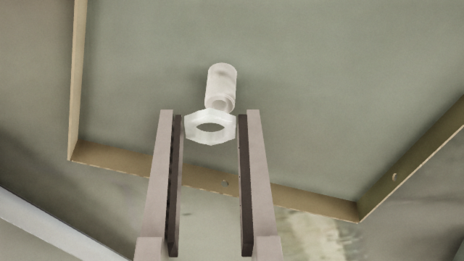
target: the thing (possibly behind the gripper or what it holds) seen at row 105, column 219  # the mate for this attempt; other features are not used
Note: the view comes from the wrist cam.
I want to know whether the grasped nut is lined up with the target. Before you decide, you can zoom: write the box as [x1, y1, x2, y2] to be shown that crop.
[150, 70, 250, 170]
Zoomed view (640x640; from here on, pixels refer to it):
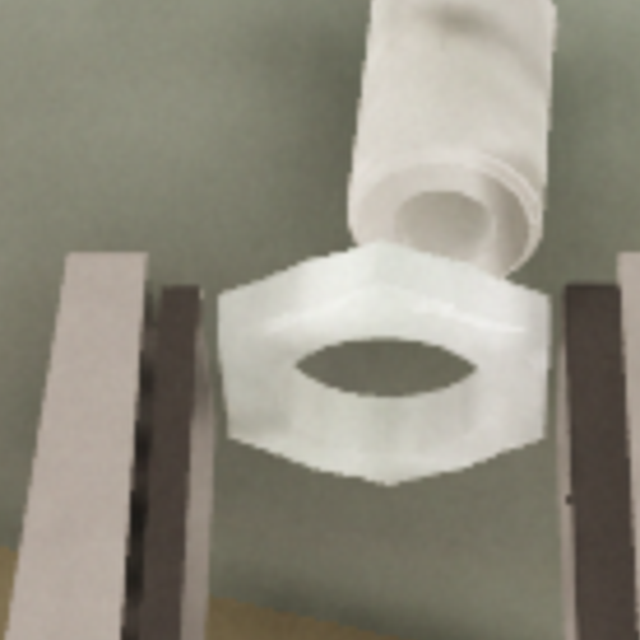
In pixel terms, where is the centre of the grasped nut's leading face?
(386, 340)
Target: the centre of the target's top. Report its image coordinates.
(445, 227)
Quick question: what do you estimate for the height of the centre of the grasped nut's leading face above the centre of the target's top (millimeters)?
9
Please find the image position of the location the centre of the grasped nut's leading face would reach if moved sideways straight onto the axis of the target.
(434, 344)
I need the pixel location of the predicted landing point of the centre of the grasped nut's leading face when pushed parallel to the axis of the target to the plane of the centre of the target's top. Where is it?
(398, 223)
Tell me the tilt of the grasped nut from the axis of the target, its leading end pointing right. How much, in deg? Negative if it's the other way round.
-4.1
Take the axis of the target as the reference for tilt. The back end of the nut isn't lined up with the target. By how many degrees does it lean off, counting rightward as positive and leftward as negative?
+4.1°
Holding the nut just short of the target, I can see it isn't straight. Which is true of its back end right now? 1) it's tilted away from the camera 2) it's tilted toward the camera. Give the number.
1
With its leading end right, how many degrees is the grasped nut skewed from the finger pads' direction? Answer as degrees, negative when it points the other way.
0.7
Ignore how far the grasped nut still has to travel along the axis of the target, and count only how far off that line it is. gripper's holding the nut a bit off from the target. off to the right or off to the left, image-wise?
to the left
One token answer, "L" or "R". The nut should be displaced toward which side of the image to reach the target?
R
